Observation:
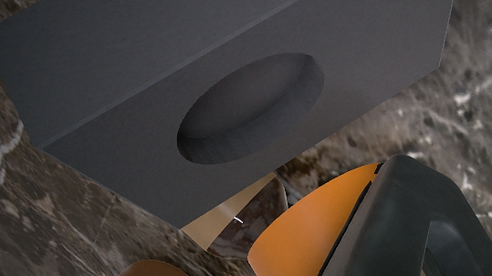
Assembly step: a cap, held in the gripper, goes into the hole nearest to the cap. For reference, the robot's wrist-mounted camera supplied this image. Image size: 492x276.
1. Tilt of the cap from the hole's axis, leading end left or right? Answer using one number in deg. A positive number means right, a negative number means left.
-1.0
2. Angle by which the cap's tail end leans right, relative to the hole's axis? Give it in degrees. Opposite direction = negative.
+1.0
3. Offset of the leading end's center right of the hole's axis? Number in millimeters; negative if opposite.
0
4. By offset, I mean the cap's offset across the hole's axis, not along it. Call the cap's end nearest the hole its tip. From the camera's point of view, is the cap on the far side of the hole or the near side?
The near side
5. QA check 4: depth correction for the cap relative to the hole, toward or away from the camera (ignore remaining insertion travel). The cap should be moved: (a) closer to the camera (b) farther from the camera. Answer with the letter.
b
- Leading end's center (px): (321, 215)
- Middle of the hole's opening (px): (255, 113)
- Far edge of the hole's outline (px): (274, 142)
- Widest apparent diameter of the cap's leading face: 168 px
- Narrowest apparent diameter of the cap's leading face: 43 px
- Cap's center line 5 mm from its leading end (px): (335, 236)
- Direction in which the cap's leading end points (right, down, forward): [-0.56, -0.77, 0.31]
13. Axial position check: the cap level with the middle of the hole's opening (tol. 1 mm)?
No
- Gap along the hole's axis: 30 mm
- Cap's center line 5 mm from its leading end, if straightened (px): (334, 236)
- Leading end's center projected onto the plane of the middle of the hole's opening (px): (248, 105)
